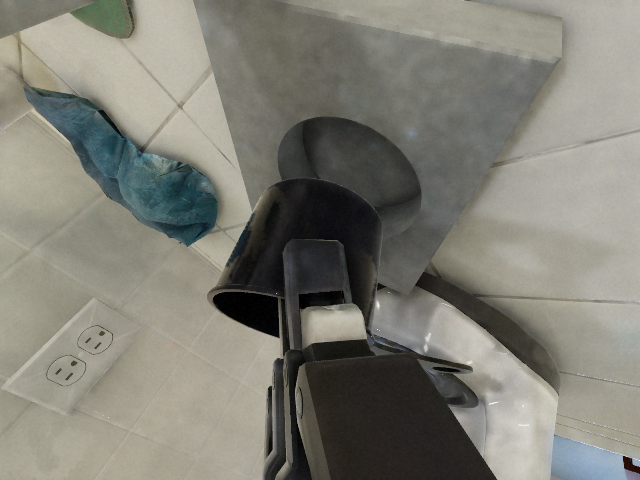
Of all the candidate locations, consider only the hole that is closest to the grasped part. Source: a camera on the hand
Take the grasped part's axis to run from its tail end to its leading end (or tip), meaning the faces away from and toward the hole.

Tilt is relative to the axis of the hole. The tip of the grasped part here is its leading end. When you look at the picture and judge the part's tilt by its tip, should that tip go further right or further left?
The tip should go further right.
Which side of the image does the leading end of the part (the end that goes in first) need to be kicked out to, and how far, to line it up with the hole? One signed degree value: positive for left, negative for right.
-13°
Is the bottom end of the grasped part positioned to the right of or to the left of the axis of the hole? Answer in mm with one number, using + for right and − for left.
-1.9
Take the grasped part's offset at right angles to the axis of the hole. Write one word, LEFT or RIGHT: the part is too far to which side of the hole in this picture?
LEFT
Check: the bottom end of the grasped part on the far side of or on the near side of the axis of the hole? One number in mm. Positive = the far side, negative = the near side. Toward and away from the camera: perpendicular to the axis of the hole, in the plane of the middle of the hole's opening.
21.9
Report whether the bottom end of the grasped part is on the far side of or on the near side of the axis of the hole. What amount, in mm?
21.9 mm to the far side
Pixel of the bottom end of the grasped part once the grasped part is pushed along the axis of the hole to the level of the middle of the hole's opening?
(327, 208)
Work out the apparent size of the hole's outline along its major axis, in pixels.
155
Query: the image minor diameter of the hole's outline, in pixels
108
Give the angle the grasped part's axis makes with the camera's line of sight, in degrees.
56
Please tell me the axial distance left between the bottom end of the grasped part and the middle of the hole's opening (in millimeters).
8.8
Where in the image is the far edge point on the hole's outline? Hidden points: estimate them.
(321, 224)
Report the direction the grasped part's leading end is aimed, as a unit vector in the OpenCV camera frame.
[0.24, -0.83, 0.50]
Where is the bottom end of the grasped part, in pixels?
(320, 219)
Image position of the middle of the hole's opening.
(343, 188)
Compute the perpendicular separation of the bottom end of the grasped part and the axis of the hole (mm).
22.0
